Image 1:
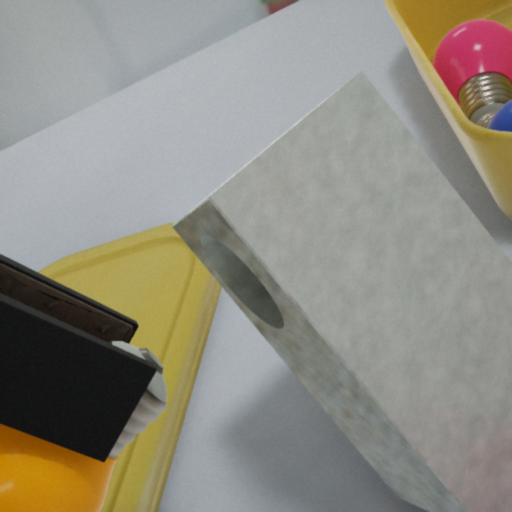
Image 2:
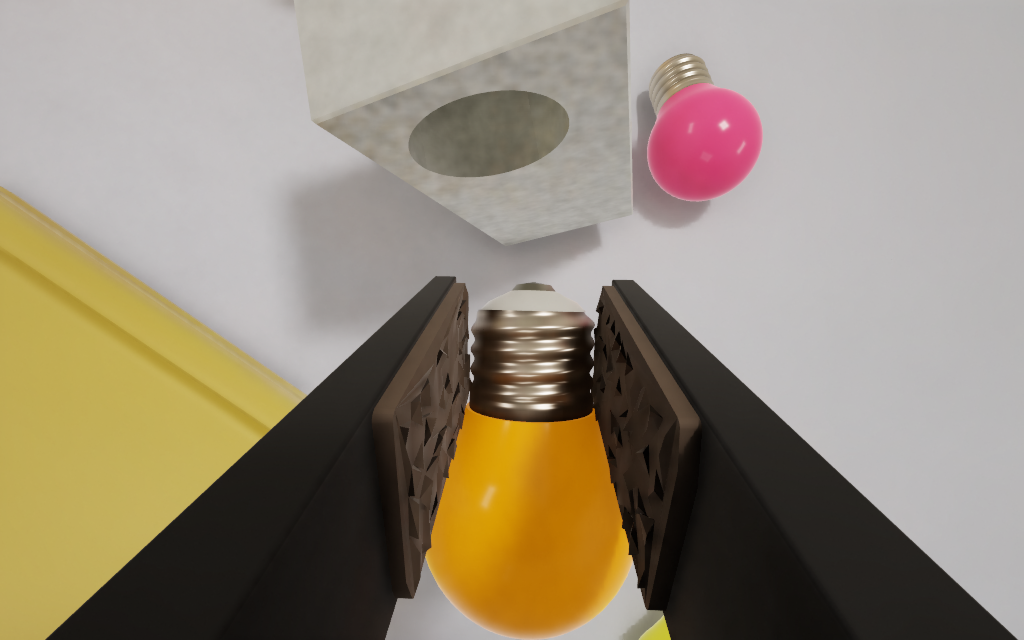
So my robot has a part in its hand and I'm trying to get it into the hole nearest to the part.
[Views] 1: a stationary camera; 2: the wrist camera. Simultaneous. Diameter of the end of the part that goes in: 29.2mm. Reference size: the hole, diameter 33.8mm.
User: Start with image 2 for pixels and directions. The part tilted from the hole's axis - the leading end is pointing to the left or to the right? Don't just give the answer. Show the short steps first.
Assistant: Leading end at (533, 282)
50 mm back along its center line: (527, 527)
If it were straight, that would be at (579, 534)
The difference has a component of 50.5 px to the left
At about 5.03 px/mm, that's 50.5 / 5.03 = 10.0 mm
Its tail end leans asin(10.0 / 50) = 12° that way, so its leading end points to the right
Final answer: right

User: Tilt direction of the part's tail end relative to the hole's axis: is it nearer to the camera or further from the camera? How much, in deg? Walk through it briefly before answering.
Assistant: If it were straight, the part would be seen about 81° from end-on
It's seen about 86° from end-on
Its tail end leans 86 - 81 = 5° further from the camera, so its leading end points nearer to the camera
Final answer: 5 degrees further

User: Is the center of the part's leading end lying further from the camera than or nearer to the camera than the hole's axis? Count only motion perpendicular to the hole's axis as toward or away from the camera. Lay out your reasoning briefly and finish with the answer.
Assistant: Image 2: leading end at (533, 282), hole at (489, 141)
Image 1: leading end at (156, 356), hole at (241, 282)
Let g be the gap along the axis, d the offset away from image 2's camera, and s the offset to the right in image 2
s ≈ 3.8 mm
In image 2 it looks 27.1 mm out along the axis: 0.89 g + 0.46 d - 0.01 s = 27.1
In image 1 it looks -0.2 mm across the axis (down is positive): 0.94 d + 0.34 s = -0.2
Solving: g = 31.3 mm, d = -1.6 mm
Final answer: nearer

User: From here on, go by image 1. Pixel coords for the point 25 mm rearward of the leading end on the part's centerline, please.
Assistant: (84, 421)

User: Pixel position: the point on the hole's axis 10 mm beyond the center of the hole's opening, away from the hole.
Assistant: (214, 305)

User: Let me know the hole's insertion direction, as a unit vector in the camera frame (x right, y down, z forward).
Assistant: [0.73, -0.63, 0.26]

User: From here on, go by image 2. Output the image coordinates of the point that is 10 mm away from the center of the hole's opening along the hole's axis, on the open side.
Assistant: (497, 187)

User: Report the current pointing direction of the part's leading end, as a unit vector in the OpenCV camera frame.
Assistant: [0.02, -1.00, -0.02]

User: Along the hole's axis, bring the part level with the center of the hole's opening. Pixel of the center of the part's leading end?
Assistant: (507, 134)

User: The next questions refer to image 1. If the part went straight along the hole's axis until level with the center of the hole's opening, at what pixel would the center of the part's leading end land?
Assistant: (243, 279)
